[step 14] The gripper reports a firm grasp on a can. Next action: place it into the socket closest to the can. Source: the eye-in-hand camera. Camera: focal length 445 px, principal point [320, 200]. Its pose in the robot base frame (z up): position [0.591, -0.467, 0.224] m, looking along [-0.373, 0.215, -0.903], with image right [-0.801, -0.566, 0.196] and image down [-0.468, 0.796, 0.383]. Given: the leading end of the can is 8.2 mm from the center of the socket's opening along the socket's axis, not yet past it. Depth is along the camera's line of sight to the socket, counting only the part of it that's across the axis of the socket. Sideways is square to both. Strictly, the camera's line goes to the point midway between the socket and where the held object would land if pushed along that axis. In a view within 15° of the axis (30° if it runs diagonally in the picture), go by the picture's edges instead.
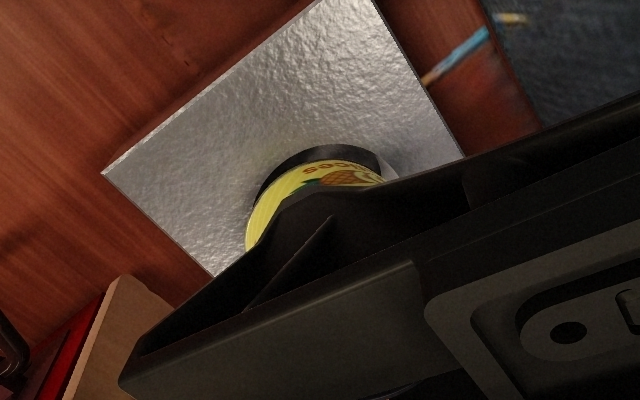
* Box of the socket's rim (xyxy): [250, 143, 406, 288]
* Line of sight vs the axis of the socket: 29 deg
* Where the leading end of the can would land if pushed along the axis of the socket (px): [321, 228]
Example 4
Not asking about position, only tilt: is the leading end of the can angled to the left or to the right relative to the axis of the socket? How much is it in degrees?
6 deg left
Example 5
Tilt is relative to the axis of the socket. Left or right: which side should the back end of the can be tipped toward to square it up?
Left
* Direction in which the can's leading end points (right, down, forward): [-0.28, -0.32, 0.91]
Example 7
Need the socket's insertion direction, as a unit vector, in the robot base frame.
[0.00, 0.00, -1.00]
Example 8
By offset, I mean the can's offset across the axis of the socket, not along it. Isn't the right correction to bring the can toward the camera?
Yes
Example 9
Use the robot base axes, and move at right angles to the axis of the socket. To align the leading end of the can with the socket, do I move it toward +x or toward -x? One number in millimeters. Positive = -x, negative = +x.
+1.6
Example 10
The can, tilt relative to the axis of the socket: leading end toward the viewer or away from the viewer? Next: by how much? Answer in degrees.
1 deg away
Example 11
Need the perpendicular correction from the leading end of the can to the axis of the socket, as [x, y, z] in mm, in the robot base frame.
[-1.6, -4.8, 0.0]
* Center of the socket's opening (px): [331, 220]
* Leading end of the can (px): [326, 237]
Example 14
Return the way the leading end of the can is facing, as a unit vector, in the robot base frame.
[0.04, 0.10, -0.99]
